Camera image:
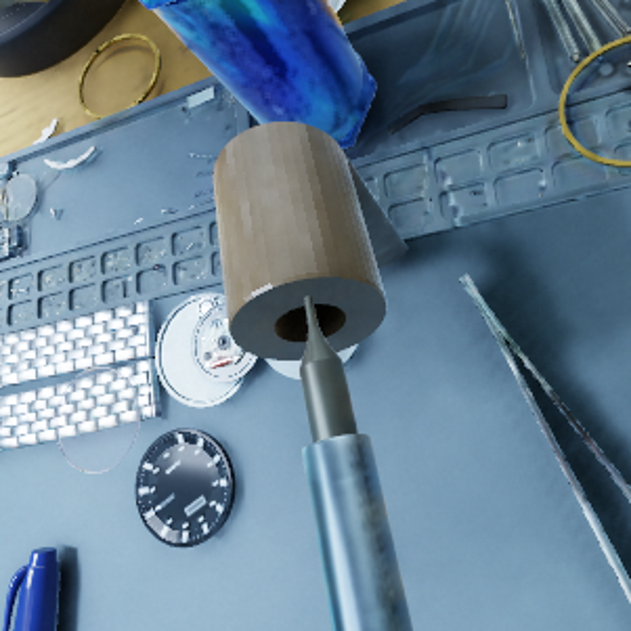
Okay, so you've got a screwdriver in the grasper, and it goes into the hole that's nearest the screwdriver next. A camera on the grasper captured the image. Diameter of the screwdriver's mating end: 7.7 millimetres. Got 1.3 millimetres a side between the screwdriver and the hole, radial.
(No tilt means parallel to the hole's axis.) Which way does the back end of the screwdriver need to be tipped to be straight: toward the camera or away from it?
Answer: The back end needs to be tipped toward the camera.
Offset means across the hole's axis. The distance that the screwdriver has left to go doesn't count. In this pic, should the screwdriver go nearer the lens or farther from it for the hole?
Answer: Farther
